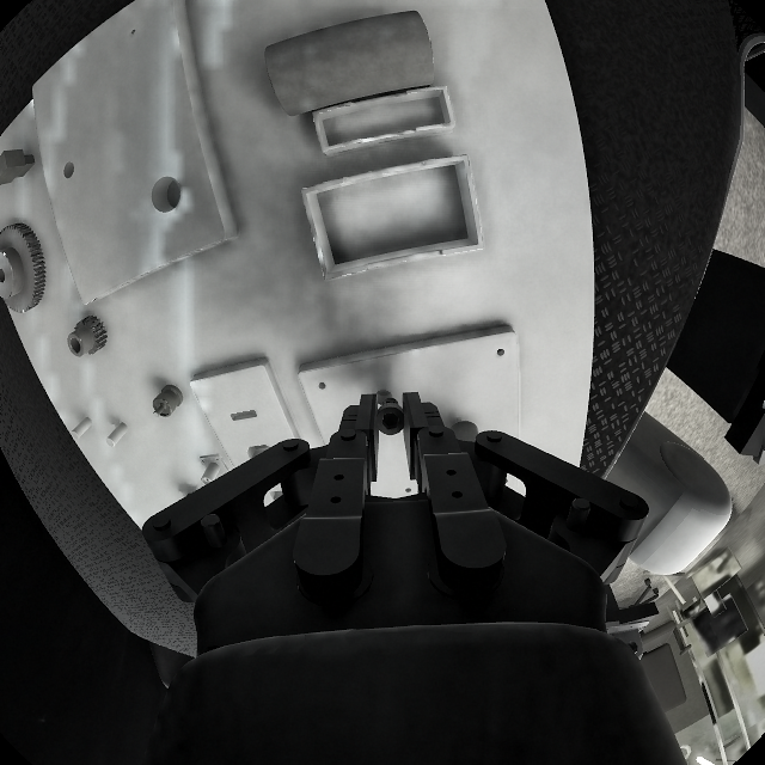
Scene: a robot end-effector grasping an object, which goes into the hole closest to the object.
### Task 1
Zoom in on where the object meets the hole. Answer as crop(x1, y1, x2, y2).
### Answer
crop(330, 330, 450, 450)
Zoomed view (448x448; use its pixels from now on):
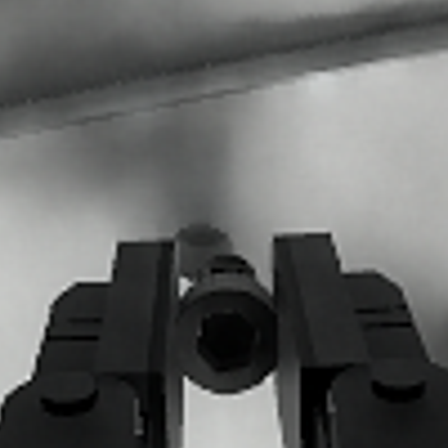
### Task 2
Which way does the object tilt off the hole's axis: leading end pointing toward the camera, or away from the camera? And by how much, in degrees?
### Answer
20 degrees away
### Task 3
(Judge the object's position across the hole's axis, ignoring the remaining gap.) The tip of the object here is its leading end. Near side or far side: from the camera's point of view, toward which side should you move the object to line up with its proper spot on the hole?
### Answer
Near side
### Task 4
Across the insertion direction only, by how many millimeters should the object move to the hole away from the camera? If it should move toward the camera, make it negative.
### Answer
-2.1 mm
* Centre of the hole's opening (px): (201, 254)
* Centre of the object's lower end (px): (227, 283)
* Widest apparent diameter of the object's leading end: 61 px
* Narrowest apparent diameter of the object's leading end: 59 px
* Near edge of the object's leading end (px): (227, 253)
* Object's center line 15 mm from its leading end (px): (227, 312)
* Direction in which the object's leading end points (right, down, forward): [0.02, -0.17, 0.98]
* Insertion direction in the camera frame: [0.02, -0.49, 0.87]
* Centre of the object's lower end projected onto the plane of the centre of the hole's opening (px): (226, 267)
